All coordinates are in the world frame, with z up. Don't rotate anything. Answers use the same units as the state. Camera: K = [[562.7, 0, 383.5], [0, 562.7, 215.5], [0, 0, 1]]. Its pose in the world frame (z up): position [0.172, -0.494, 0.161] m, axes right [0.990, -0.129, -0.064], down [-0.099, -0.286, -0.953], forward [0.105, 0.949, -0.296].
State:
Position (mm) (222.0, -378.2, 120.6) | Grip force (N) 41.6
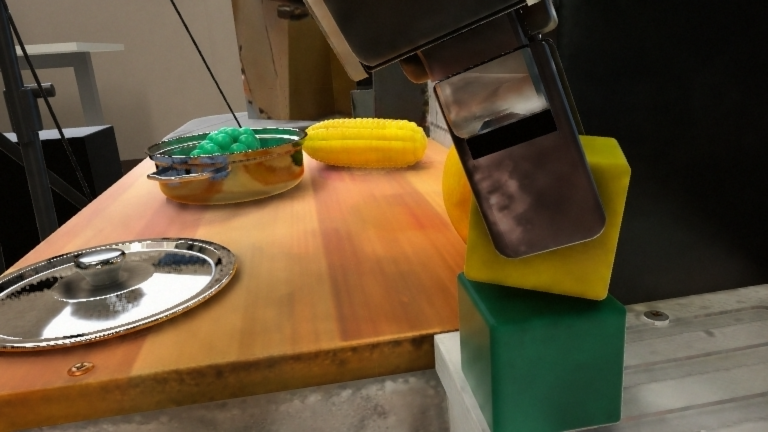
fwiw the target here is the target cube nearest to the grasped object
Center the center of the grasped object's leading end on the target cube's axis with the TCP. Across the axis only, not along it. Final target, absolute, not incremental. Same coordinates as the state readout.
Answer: (220.2, -382.9, 120.6)
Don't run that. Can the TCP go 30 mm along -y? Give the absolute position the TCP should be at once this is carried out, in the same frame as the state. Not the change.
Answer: (222.0, -408.2, 120.6)
